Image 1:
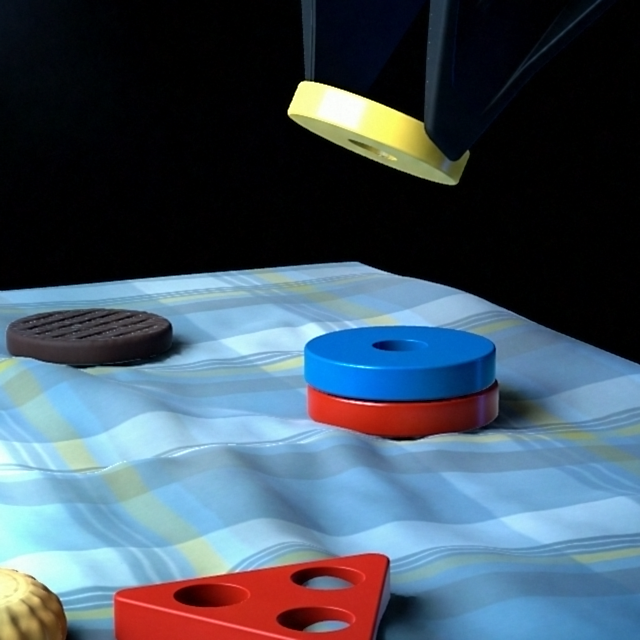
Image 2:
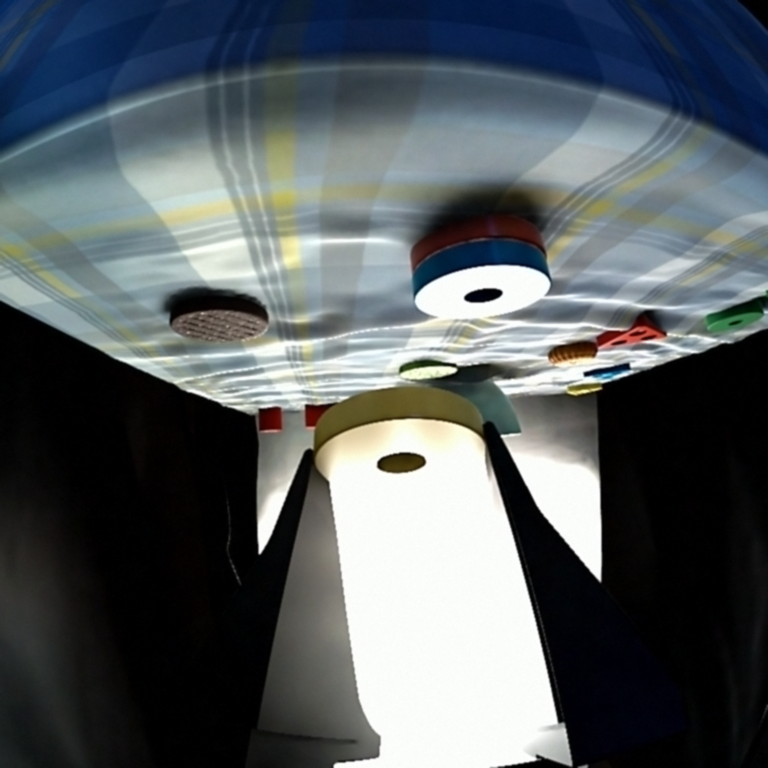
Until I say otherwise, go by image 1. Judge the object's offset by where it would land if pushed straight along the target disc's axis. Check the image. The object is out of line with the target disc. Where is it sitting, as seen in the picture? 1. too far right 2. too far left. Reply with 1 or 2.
2
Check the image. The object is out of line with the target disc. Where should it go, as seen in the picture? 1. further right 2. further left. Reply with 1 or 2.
1
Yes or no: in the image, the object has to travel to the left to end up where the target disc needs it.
No
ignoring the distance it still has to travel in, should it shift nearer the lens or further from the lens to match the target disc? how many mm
nearer the lens, 31.8 mm
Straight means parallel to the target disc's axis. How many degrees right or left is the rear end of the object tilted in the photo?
23° right.
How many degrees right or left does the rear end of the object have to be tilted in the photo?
23° left.
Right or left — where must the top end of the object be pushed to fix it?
It must be pushed to the left.
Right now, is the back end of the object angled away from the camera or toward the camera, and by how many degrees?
Away from the camera, 14 degrees
